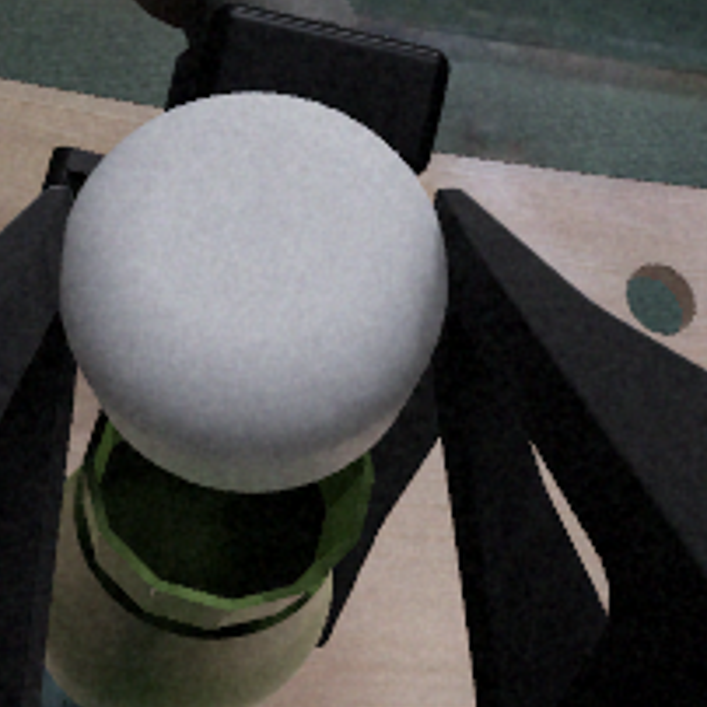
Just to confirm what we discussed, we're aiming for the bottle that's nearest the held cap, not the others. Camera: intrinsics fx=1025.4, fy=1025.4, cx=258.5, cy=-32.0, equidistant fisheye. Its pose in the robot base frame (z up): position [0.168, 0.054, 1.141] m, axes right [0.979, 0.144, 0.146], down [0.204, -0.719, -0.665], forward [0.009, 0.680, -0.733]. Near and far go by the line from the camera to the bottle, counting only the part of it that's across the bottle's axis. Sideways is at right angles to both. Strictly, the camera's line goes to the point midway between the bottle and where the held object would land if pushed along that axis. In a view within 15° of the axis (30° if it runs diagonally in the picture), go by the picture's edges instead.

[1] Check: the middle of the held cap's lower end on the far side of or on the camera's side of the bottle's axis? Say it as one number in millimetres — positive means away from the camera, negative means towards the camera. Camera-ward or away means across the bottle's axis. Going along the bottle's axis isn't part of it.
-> 16.1
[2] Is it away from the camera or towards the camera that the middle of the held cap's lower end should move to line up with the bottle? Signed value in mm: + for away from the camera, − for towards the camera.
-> -16.1
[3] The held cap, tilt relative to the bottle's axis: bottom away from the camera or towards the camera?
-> away
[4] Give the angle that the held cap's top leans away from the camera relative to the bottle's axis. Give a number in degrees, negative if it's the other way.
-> -7
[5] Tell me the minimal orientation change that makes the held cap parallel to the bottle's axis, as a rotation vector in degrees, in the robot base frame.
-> [-5, 6, 0]
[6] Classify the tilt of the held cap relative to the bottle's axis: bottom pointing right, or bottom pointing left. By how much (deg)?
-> right, 5°
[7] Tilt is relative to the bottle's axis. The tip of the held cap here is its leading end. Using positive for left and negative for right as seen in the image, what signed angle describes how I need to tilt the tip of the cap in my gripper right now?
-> 5°
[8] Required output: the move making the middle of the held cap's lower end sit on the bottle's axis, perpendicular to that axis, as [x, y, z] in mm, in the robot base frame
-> [1.1, -16.8, 0.0]
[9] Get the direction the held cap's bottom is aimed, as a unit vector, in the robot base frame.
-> [0.11, 0.09, -0.99]
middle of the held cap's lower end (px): [251, 326]
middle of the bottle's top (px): [231, 469]
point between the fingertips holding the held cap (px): [254, 229]
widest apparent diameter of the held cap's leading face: 339 px
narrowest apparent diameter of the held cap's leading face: 315 px
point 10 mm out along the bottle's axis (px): [241, 449]
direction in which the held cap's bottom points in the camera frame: [-0.02, 0.61, 0.79]
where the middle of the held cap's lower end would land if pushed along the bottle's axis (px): [242, 350]
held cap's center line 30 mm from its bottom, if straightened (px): [293, 217]
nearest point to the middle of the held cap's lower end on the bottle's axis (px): [240, 451]
